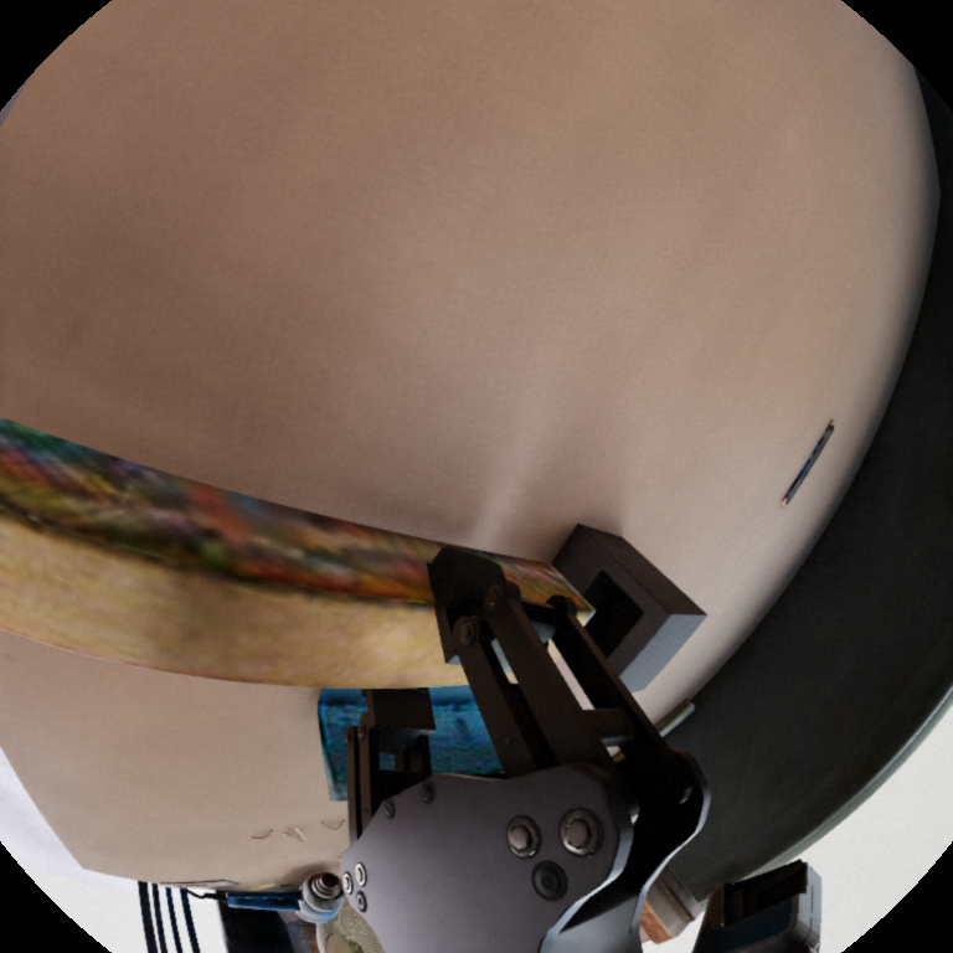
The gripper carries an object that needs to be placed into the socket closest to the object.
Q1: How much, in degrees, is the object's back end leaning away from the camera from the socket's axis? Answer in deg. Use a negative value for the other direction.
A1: -4.7
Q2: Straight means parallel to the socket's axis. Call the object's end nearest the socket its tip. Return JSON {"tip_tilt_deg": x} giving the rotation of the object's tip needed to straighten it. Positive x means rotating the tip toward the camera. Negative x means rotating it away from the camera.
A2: {"tip_tilt_deg": 4.7}
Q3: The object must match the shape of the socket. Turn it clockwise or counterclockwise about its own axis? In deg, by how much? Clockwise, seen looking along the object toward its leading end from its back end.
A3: clockwise, 1.2°
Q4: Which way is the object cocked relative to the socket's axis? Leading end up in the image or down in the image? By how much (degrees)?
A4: up, 1.4°
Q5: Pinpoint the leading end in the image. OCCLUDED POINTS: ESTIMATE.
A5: (546, 619)
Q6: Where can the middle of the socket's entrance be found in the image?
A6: (599, 620)
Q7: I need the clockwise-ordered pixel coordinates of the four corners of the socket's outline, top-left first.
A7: (601, 568), (644, 612), (595, 671), (560, 625)
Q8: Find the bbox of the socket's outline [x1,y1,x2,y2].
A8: [560, 568, 644, 671]
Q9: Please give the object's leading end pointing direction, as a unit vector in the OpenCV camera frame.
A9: [0.74, 0.26, 0.62]
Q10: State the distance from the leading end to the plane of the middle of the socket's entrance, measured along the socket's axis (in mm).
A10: 32.4 mm
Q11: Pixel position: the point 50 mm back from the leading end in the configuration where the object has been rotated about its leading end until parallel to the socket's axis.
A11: (430, 609)
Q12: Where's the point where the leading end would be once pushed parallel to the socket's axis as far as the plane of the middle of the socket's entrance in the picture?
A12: (597, 621)
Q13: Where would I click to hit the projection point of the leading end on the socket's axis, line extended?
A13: (548, 617)
